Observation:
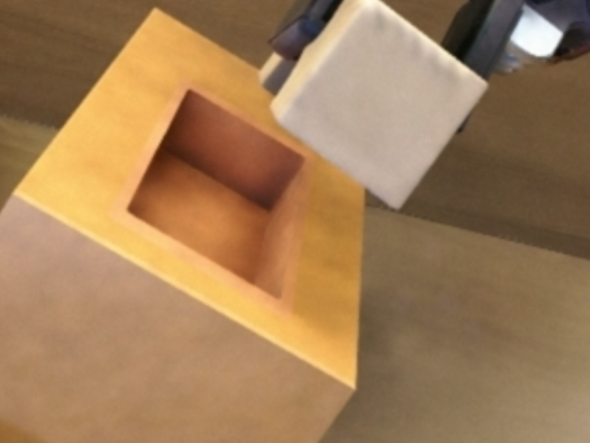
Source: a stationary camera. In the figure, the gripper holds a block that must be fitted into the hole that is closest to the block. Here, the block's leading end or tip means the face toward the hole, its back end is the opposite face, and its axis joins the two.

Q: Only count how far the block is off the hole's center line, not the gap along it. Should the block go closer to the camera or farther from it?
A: Farther
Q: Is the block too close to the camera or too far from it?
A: Too close
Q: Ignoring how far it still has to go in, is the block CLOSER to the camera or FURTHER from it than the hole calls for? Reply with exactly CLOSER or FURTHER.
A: CLOSER
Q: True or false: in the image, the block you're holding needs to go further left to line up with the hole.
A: True
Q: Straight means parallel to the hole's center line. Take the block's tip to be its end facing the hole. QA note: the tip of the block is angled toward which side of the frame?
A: Left
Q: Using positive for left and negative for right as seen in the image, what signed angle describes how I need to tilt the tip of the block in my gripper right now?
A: -3°
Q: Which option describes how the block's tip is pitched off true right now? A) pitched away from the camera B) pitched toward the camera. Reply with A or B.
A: B
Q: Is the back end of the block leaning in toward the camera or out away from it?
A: away
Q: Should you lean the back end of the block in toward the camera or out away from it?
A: toward
